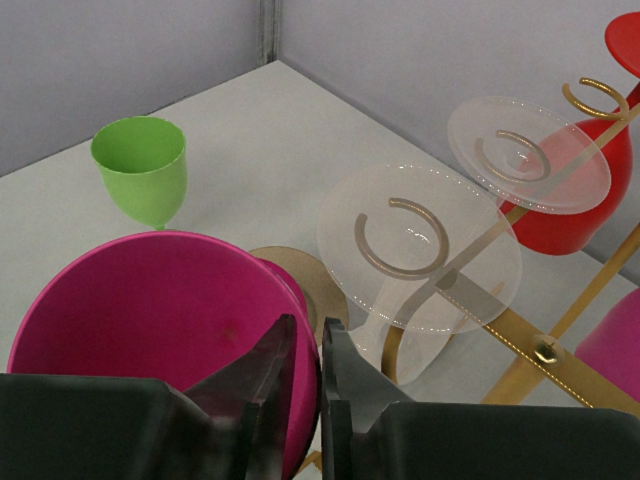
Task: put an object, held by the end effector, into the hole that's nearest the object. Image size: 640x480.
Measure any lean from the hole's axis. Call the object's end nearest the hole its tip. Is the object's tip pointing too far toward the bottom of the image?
No
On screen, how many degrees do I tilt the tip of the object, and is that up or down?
2°, down
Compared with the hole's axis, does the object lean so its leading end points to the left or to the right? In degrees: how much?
Left, 1 degree
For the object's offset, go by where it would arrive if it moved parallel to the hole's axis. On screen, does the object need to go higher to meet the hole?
No
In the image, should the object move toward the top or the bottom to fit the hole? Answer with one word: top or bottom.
bottom
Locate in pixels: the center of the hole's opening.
[275, 319]
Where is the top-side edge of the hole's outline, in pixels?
[275, 277]
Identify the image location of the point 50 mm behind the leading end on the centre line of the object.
[233, 328]
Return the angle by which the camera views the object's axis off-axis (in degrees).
10 degrees
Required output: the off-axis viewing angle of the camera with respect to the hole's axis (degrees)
7 degrees
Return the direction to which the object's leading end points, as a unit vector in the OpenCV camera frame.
[-0.02, 0.06, 1.00]
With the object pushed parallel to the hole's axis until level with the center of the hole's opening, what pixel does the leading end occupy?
[269, 305]
